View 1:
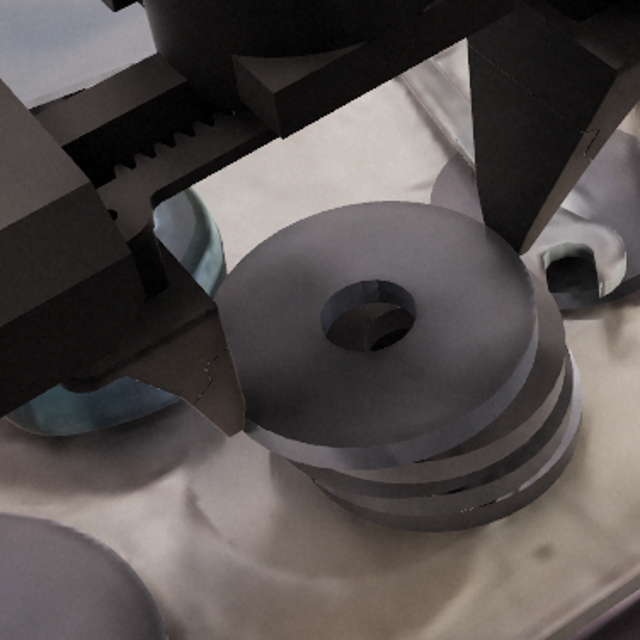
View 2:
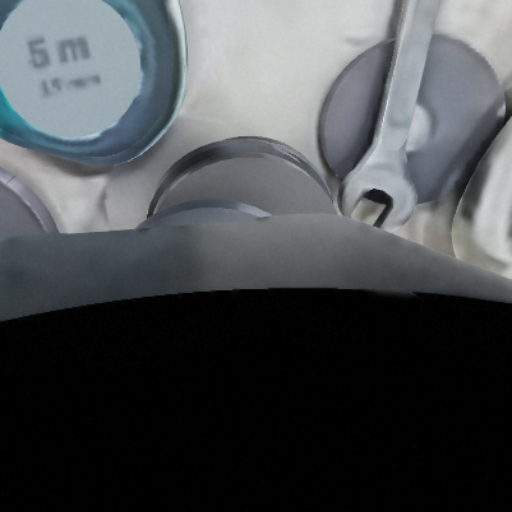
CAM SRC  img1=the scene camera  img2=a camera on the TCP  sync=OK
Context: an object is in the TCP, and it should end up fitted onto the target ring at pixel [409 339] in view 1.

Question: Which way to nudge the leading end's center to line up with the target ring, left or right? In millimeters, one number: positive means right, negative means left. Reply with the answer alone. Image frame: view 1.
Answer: 8.5
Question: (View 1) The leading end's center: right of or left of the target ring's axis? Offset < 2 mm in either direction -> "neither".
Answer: Left
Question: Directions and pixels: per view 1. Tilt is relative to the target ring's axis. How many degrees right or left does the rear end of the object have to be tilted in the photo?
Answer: 4° right.
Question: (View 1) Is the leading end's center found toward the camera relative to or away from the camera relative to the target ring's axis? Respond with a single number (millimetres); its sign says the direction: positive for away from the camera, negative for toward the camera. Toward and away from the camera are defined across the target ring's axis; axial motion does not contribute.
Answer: -14.2
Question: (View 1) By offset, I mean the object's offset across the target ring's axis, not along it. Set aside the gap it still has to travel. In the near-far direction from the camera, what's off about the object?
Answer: It's too near the camera.
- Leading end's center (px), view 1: (372, 337)
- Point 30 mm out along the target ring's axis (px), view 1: (402, 250)
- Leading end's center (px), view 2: (212, 298)
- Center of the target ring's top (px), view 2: (244, 249)
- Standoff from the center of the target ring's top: 17.4 mm
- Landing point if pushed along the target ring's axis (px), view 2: (208, 270)
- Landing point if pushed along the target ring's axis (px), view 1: (378, 387)
